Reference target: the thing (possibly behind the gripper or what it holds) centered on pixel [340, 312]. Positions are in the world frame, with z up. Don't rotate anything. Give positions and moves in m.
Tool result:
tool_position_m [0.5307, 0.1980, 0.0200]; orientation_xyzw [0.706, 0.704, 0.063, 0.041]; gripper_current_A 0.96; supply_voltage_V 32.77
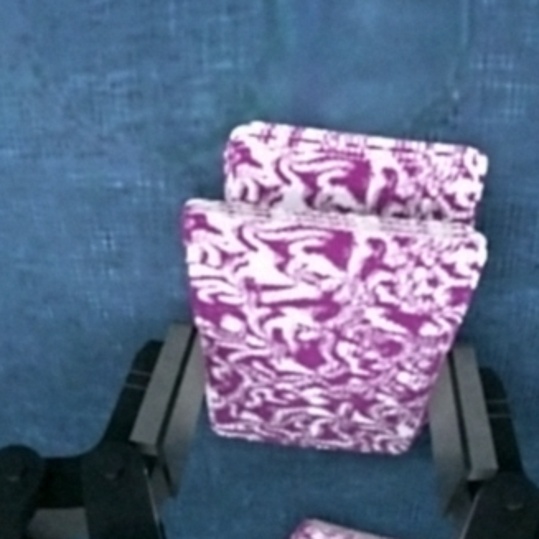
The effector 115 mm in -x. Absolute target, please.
[0.4157, 0.1980, 0.0200]

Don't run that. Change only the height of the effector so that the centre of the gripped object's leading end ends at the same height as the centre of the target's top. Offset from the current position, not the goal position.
[0.0000, 0.0000, -0.0112]
